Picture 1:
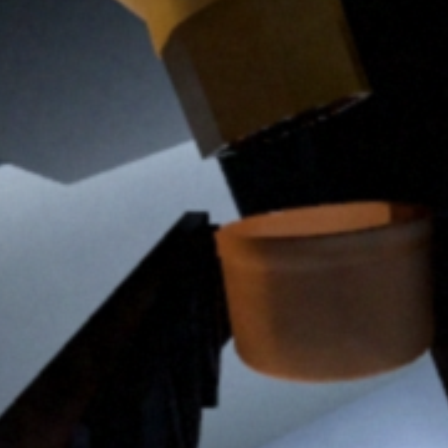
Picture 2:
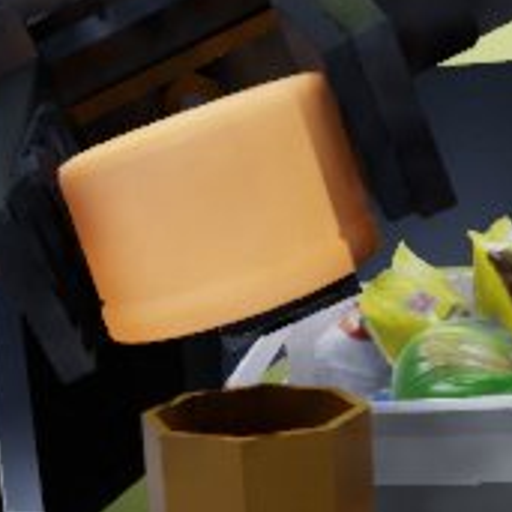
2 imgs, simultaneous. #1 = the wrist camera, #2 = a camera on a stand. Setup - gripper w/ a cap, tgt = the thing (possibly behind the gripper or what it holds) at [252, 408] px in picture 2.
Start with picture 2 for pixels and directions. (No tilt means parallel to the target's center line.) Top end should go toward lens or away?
away
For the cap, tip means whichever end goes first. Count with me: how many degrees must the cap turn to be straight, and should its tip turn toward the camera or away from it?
2 degrees, toward the camera.
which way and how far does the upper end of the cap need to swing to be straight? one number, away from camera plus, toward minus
+2°
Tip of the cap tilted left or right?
Right
